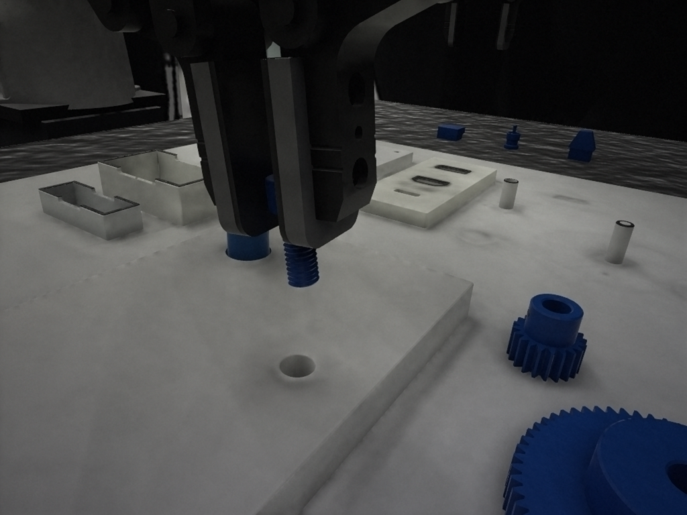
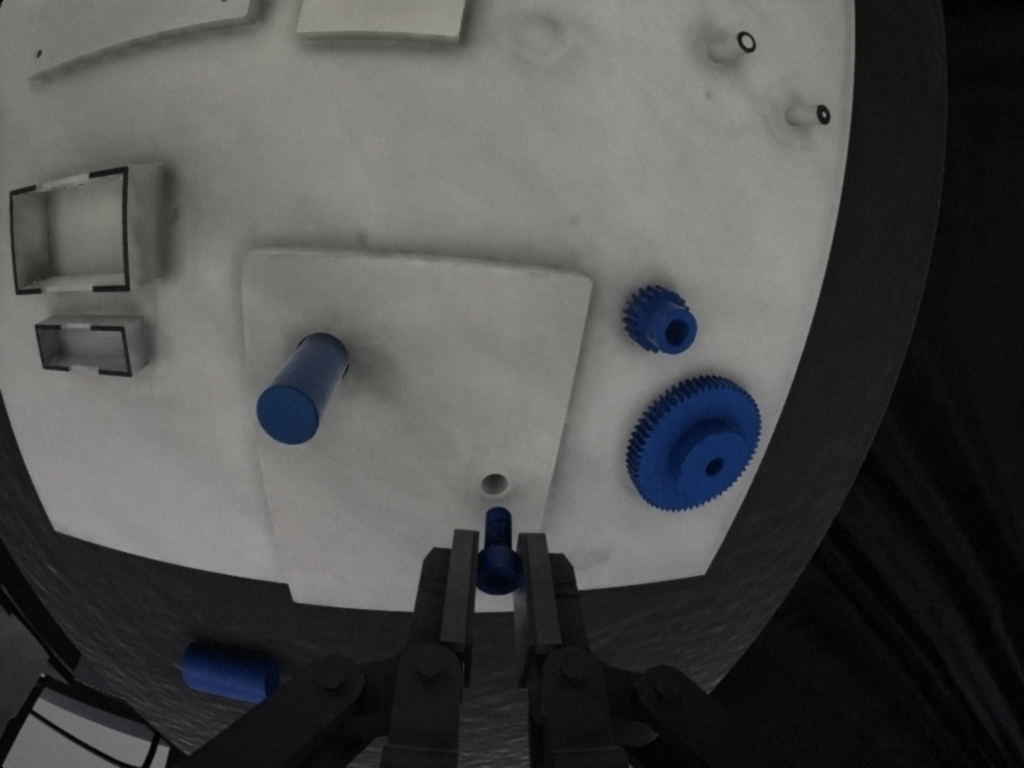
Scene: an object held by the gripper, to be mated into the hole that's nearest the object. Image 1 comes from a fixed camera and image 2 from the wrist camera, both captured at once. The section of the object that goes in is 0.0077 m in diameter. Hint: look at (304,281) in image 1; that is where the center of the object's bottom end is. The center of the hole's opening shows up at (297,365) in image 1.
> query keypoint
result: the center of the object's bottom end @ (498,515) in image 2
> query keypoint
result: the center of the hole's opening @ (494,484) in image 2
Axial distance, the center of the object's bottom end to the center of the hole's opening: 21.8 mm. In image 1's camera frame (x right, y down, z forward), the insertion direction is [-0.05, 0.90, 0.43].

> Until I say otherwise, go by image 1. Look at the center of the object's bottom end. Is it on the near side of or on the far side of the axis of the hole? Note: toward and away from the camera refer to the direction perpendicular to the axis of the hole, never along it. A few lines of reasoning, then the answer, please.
Image 1: leading end at (304,281), hole at (297,365)
Image 2: leading end at (498,515), hole at (494,484)
Let g be the gap along the axis, d the offset away from image 1's camera, and s the offset to the right in image 1
s ≈ 1.3 mm
In image 1 it looks 20.2 mm out along the axis: 0.79 g + 0.62 d = 20.2
In image 2 it looks 9.5 mm out along the axis: 0.62 g - 0.73 d - 0.3 s = 9.5
Solving: g = 21.7 mm, d = 4.9 mm
Answer: Far side
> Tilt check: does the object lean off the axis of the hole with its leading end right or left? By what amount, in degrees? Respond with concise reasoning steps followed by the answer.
Leading end at (304,281)
10 mm back along its center line: (299,243)
If it were straight, that would be at (304,244)
The difference has a component of 5.1 px left
At about 4.2 px/mm, that's 5.1 / 4.2 = 1.2 mm
Its back end leans asin(1.2 / 10) = 7° that way, so its leading end points right
Answer: Right, 7°
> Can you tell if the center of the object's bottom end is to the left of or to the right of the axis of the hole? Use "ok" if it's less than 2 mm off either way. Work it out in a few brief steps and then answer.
Leading end at (304,281), hole at (297,365)
Gap along the axis ≈ 21.8 mm
Pushed straight in, it lands at (302,353)
Its miss has a component of 5.0 px right
Scale that way ≈ 3.84 px/mm
Offset = 5.0 / 3.84 = 1.3 mm
Answer: ok
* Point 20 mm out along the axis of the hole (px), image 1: (298,297)
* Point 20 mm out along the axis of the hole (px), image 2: (502,522)
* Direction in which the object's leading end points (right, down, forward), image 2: [-0.01, -0.41, 0.91]
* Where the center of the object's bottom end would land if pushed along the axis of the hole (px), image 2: (490,473)
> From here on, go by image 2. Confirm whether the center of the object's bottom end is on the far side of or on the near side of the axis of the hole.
Near side
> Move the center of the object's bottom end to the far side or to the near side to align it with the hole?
Far side
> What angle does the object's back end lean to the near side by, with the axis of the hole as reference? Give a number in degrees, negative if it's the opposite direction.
+2
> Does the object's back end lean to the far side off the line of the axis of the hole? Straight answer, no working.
No
